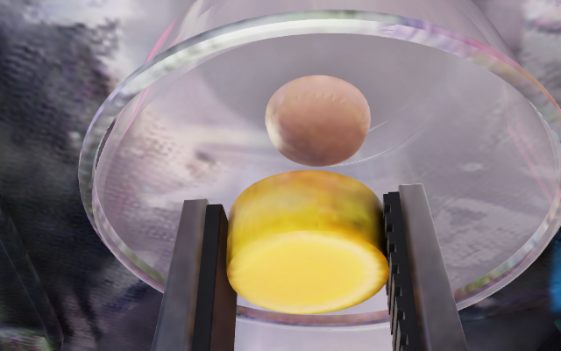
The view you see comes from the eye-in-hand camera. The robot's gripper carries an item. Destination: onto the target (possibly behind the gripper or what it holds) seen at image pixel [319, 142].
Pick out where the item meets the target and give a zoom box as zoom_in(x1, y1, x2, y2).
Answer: zoom_in(140, 0, 440, 300)
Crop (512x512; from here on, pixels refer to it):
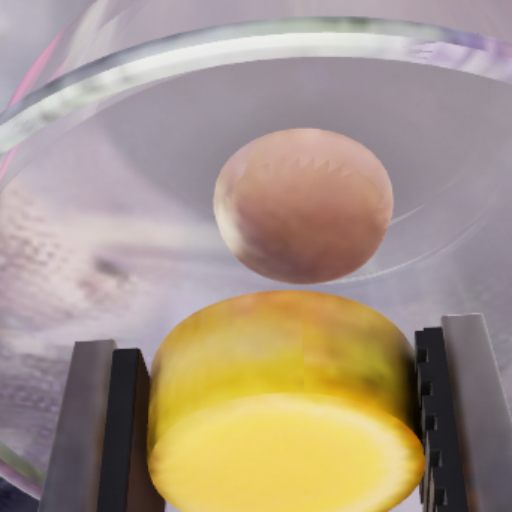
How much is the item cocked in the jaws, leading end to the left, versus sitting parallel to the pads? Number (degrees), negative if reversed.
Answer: -1
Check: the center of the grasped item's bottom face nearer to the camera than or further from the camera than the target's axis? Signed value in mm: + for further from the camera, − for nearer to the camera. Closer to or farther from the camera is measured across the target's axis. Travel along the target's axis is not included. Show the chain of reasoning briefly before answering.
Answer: Leading end at (283, 371), target at (305, 243)
Gap along the axis ≈ 19.2 mm
Pushed straight on, it lands at (283, 255)
Its miss has a component of 11.0 px further from the camera
Scale that way ≈ 5.17 px/mm
Offset = 11.0 / 5.17 = 2.1 mm
Final answer: 2.1
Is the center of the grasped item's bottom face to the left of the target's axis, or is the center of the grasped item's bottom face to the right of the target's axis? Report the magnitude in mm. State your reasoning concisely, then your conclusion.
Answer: Leading end at (283, 371), target at (305, 243)
Gap along the axis ≈ 19.2 mm
Pushed straight on, it lands at (283, 255)
Its miss has a component of 22.3 px to the left
Scale that way ≈ 7.56 px/mm
Offset = 22.3 / 7.56 = 2.9 mm
Final answer: 2.9 mm left
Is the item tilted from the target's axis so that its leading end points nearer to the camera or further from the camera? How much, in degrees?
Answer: 0°
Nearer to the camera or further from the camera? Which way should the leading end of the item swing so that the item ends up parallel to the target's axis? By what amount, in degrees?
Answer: 0°
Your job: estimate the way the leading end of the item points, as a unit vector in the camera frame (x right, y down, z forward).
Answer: [0.03, -0.76, 0.65]
